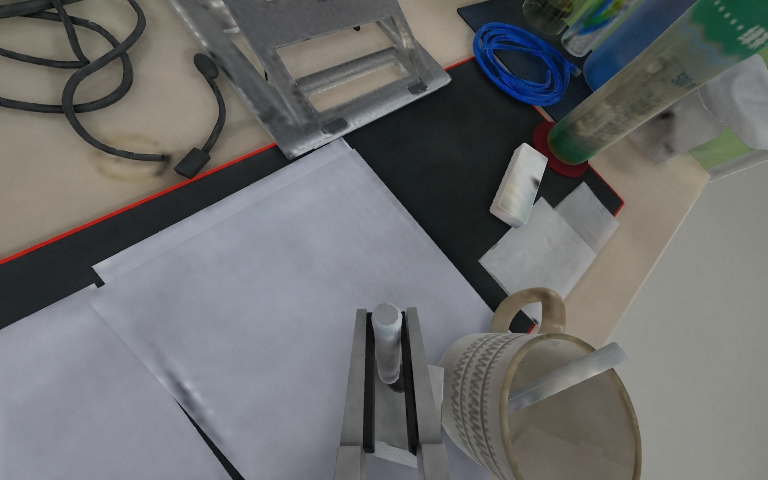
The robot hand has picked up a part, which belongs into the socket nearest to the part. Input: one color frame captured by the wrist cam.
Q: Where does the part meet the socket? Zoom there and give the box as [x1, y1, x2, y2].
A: [320, 330, 430, 440]
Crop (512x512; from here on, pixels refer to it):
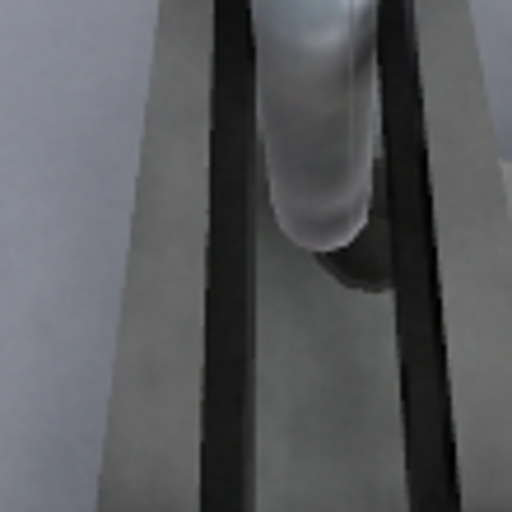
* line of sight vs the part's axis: 17.3°
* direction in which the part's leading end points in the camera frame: [0.03, 0.70, 0.71]
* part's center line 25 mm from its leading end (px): (318, 124)
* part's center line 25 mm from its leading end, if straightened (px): (320, 104)
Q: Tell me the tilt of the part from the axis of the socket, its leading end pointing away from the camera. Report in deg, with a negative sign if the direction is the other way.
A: 4.9
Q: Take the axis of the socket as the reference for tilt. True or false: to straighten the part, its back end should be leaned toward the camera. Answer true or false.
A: false
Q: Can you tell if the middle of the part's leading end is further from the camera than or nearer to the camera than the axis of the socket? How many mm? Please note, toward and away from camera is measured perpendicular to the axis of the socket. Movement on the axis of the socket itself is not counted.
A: 2.3 mm nearer
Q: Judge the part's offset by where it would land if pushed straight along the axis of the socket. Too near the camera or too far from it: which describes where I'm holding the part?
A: Too near the camera.
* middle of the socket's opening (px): (371, 221)
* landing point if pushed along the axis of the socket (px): (321, 237)
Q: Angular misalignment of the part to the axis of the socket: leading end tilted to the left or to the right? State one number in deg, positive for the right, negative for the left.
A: 0.3
